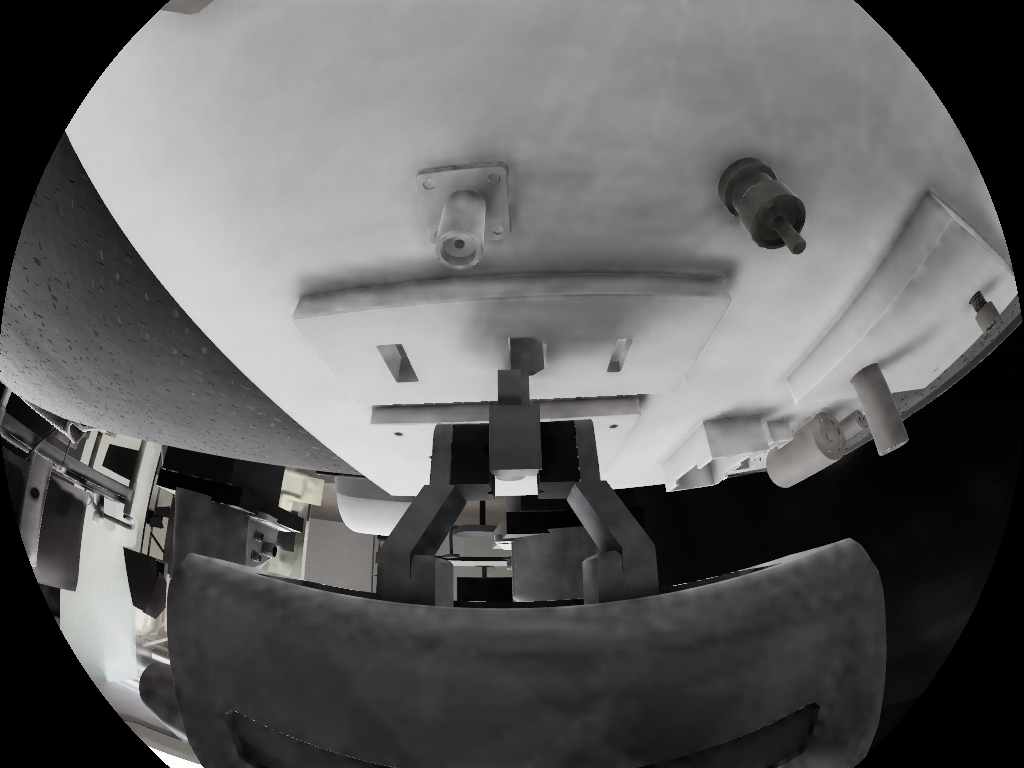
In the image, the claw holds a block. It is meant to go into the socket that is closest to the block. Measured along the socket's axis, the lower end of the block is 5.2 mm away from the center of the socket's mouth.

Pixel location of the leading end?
(513, 380)

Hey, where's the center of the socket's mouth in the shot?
(527, 358)

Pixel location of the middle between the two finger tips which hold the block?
(514, 426)

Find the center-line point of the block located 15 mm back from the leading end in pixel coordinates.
(514, 433)

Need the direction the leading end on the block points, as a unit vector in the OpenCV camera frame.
[-0.02, -0.94, 0.33]

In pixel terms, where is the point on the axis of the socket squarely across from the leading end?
(528, 374)

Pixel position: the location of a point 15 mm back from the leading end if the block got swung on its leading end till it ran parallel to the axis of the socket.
(514, 429)

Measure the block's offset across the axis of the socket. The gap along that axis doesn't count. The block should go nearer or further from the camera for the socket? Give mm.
Nearer, 3 mm.

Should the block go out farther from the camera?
No

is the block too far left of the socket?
yes

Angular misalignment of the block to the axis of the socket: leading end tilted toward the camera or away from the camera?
Toward

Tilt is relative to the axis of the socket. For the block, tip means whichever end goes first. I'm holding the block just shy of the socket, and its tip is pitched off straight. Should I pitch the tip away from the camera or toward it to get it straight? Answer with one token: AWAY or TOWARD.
AWAY
